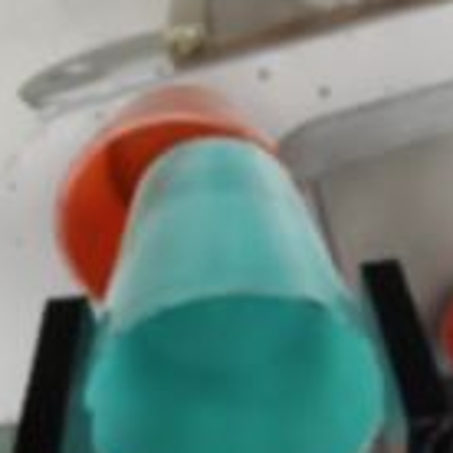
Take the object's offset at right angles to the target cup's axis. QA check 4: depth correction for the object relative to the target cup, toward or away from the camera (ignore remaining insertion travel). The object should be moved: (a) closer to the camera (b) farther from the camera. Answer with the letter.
b
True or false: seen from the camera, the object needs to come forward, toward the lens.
False
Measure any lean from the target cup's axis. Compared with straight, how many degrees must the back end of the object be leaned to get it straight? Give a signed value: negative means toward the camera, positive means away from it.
-2°
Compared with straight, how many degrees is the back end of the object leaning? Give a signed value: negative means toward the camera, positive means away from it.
+2°
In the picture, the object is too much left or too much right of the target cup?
Too much right
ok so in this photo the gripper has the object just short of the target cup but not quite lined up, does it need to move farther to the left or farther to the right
farther to the left
